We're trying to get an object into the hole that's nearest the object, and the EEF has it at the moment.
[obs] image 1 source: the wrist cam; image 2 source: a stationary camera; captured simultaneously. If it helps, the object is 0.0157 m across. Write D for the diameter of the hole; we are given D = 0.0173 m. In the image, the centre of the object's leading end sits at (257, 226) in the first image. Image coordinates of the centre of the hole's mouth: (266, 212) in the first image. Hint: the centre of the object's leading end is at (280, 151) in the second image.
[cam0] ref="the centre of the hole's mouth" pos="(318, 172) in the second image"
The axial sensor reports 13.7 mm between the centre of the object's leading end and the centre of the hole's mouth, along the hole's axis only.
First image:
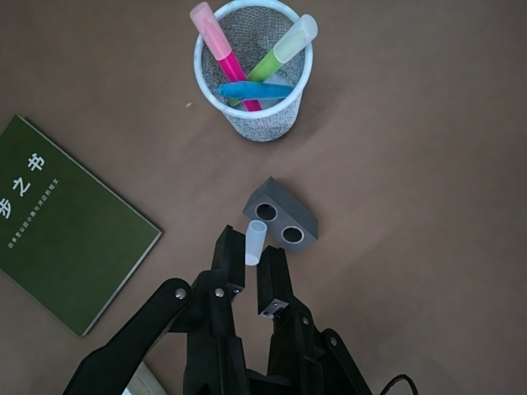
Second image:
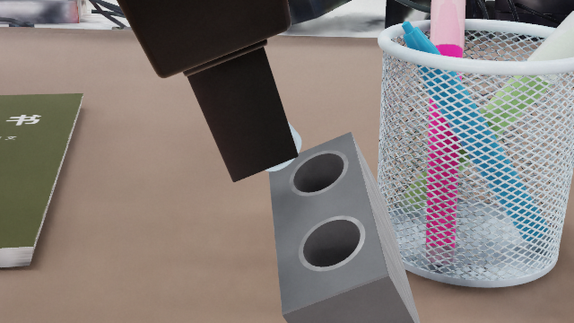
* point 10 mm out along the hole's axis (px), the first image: (263, 219)
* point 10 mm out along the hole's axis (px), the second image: (305, 149)
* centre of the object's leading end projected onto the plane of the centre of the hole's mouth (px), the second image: (298, 181)
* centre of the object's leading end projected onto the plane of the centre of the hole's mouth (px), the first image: (261, 217)

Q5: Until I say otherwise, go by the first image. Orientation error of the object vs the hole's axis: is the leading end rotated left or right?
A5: left

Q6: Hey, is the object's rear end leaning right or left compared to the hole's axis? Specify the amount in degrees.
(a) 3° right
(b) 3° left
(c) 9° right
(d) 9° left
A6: a

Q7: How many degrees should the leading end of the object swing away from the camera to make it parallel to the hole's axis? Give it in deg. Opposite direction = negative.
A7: 10

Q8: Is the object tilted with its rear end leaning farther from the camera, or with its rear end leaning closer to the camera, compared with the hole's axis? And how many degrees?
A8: farther, 10°

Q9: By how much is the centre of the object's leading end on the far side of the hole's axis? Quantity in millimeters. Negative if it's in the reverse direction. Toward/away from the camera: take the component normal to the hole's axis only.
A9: 7

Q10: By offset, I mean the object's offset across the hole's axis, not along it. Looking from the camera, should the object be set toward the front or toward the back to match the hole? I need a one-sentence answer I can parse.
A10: It should be set toward the front.

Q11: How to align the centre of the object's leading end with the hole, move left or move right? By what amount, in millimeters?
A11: right, 3 mm

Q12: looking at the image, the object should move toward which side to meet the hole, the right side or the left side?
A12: the right side
